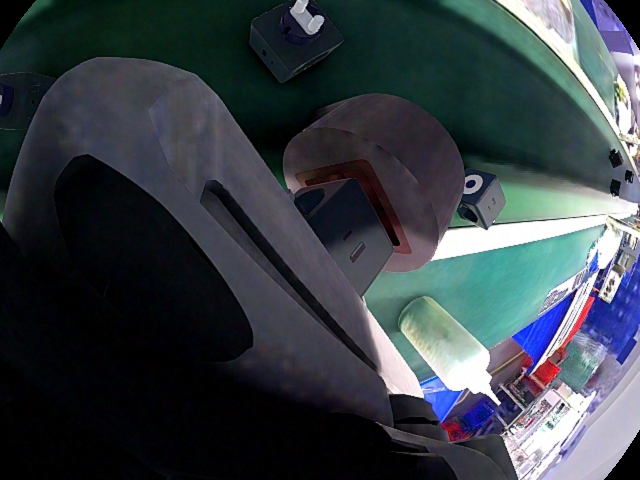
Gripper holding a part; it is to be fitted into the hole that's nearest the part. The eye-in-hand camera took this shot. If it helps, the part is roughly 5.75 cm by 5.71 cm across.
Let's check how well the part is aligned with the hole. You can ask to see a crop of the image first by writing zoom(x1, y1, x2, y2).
zoom(260, 100, 460, 300)
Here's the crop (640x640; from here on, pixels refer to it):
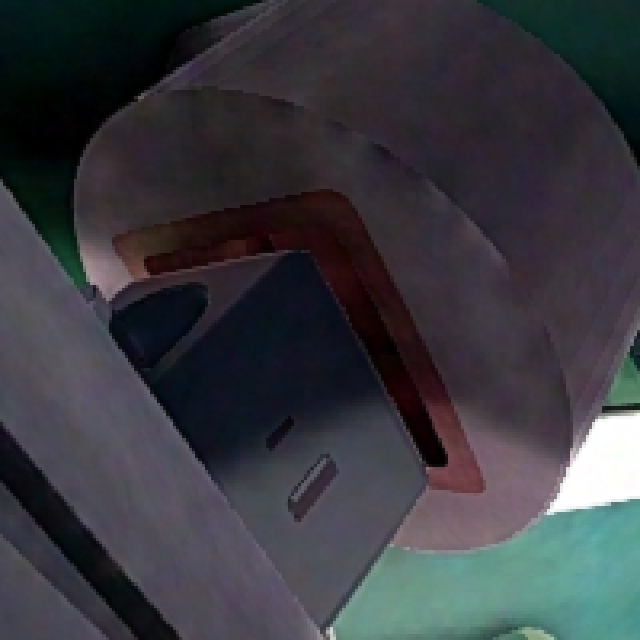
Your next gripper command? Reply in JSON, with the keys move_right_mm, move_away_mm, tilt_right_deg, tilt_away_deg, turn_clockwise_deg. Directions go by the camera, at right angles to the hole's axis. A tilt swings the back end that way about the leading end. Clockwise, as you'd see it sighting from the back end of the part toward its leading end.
{"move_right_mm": -0.1, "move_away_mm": -2.3, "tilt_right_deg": 1, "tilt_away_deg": 1, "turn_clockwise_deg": 2}
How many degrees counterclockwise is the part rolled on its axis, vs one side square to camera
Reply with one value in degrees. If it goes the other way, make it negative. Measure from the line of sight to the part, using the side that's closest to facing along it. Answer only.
-30
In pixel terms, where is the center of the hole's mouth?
[291, 357]
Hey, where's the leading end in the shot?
[281, 369]
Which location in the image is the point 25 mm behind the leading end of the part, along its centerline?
[208, 450]
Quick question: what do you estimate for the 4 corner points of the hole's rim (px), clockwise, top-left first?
[138, 257], [333, 224], [455, 469], [261, 446]
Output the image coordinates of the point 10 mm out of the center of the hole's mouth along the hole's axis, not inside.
[263, 388]
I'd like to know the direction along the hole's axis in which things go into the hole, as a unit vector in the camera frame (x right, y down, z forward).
[0.61, -0.69, 0.40]
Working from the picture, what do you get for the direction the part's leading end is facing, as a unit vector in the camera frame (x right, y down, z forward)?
[0.61, -0.67, 0.41]
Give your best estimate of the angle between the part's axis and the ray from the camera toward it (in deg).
57°
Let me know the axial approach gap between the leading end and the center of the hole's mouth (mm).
2.4 mm
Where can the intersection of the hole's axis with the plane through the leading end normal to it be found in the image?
[284, 364]
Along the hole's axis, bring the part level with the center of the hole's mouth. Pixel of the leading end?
[287, 362]
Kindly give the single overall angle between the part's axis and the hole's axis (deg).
1°
